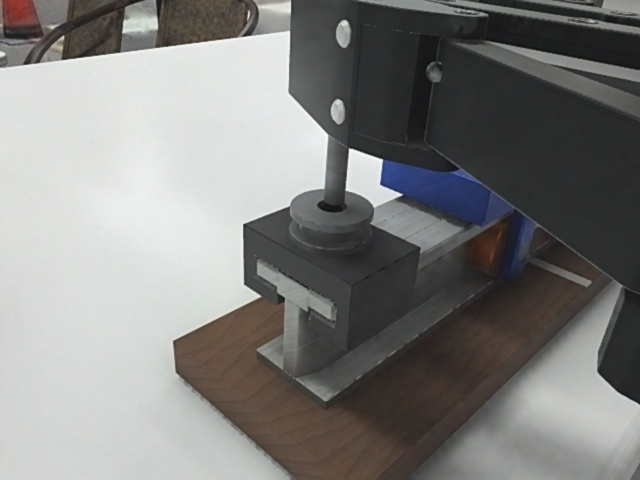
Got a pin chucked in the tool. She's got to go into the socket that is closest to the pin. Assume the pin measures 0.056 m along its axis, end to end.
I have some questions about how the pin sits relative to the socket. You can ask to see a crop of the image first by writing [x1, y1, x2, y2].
[290, 110, 410, 230]
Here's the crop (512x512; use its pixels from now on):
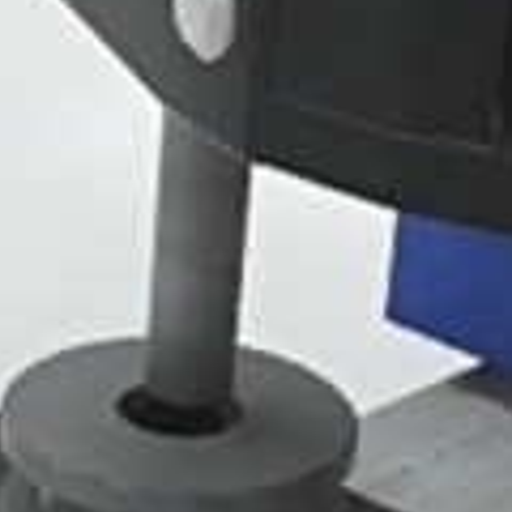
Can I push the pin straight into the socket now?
Yes. It's lined up and straight, so slide it straight in.
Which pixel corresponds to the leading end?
(187, 396)
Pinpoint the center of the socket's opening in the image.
(180, 409)
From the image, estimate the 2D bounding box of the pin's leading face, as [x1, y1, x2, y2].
[142, 377, 232, 417]
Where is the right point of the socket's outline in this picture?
(235, 412)
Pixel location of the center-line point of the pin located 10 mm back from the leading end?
(198, 257)
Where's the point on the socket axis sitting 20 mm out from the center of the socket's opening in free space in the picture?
(200, 122)
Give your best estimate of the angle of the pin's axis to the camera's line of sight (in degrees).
64
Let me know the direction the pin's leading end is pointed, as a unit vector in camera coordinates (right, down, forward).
[-0.06, 0.87, 0.49]
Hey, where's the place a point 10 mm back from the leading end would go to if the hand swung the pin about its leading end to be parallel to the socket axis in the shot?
(197, 256)
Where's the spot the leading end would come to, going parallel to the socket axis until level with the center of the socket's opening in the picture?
(186, 411)
